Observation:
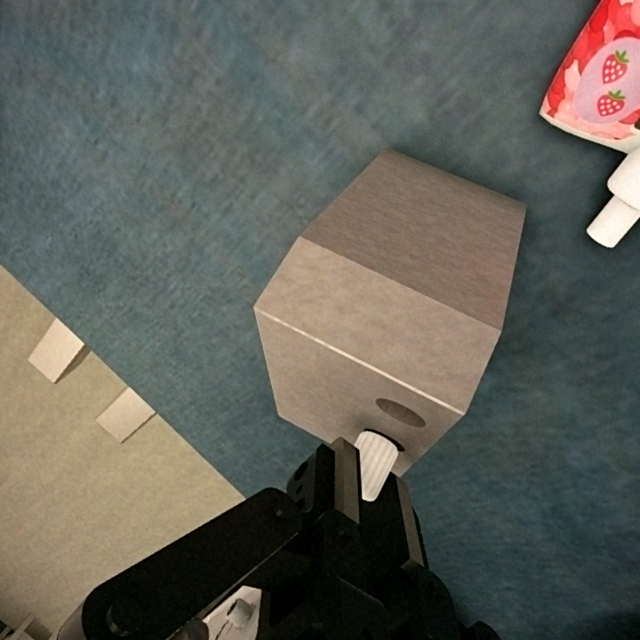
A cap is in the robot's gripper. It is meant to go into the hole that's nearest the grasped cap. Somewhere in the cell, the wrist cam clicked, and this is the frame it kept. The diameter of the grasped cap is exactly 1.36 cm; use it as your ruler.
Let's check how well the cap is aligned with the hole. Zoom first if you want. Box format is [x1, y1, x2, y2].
[330, 400, 430, 500]
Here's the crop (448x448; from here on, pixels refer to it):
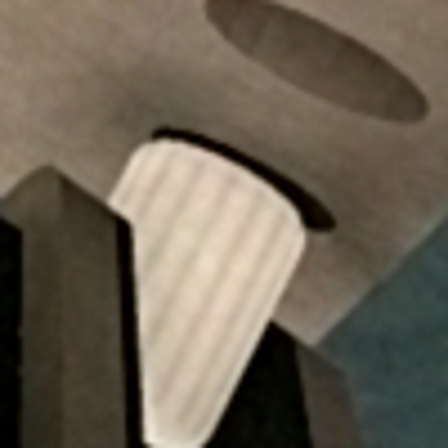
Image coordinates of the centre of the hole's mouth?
x=243, y=180
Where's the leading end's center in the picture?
x=226, y=183
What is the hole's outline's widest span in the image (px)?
206
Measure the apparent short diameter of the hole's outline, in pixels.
47
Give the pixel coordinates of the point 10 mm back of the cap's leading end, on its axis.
x=164, y=305
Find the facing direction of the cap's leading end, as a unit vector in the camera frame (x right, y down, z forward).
[0.49, -0.78, 0.39]
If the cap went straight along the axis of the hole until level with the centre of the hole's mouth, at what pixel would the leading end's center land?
x=229, y=177
